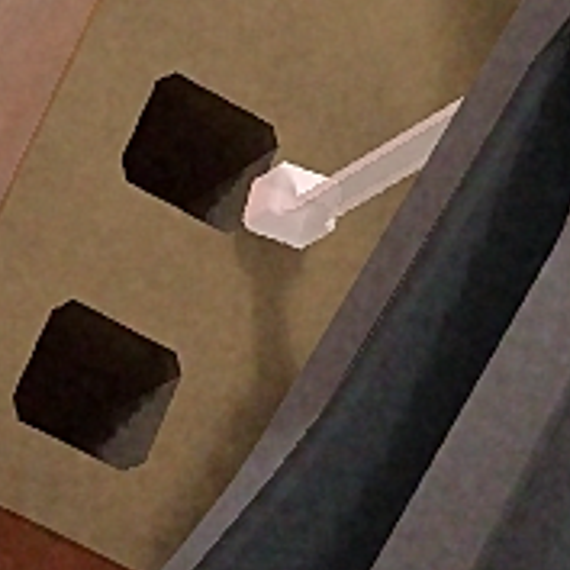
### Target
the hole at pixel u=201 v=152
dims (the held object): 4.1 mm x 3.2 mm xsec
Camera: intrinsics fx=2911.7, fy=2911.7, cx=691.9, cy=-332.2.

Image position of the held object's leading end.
[277, 215]
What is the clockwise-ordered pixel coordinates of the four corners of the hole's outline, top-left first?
[163, 65], [285, 131], [238, 240], [113, 174]
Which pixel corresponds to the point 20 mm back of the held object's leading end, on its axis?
[432, 121]
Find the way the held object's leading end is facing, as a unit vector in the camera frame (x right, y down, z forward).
[-0.50, 0.38, 0.78]
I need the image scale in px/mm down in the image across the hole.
17.5
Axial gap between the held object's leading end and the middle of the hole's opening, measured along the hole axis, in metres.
0.0010 m
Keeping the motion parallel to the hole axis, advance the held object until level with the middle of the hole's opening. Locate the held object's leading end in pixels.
[270, 219]
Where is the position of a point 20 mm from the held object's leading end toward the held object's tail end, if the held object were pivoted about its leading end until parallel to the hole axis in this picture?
[436, 121]
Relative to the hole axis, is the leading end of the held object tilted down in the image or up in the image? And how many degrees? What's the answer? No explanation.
0°
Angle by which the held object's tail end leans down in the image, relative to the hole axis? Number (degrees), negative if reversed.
0
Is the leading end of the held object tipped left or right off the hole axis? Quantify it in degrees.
Right, 1°
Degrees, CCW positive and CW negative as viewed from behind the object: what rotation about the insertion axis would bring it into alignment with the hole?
-8°
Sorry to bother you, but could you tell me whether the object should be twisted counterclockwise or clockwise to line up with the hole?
Clockwise
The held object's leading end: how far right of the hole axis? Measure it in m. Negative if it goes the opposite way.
0.0044
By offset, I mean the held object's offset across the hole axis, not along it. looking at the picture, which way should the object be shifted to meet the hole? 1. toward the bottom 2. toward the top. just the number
2
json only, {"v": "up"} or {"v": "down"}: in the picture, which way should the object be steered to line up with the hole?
{"v": "up"}
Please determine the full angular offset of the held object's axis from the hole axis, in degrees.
1°
